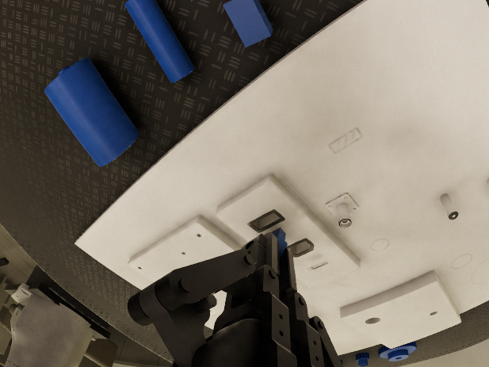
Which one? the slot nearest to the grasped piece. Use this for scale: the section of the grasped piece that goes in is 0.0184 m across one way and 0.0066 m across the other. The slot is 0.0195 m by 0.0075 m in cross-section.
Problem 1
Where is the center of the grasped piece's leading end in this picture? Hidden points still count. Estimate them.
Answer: [272, 235]

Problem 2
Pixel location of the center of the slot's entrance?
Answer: [266, 221]

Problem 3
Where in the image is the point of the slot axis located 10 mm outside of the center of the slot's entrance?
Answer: [265, 232]

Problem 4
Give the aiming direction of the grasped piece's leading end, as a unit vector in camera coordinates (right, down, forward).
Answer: [0.14, -0.46, 0.88]

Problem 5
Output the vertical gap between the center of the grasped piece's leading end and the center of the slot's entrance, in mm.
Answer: 4.2 mm

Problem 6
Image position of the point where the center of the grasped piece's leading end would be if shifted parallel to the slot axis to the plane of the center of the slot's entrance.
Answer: [272, 231]

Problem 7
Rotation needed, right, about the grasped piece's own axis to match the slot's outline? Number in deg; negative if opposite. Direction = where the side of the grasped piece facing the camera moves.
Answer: 0

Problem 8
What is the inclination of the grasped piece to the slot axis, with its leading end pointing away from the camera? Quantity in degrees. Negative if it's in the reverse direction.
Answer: 8

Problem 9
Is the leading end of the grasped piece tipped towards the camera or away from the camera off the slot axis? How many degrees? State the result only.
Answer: Away, 8°

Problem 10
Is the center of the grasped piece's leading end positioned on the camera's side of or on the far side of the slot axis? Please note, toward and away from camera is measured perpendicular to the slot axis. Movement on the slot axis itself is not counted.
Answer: Far side

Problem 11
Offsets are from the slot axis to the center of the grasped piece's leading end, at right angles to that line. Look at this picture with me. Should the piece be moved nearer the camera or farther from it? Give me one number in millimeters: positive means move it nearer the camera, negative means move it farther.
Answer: +9.2 mm

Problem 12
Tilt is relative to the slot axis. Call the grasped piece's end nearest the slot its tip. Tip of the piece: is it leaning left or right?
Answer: Right.
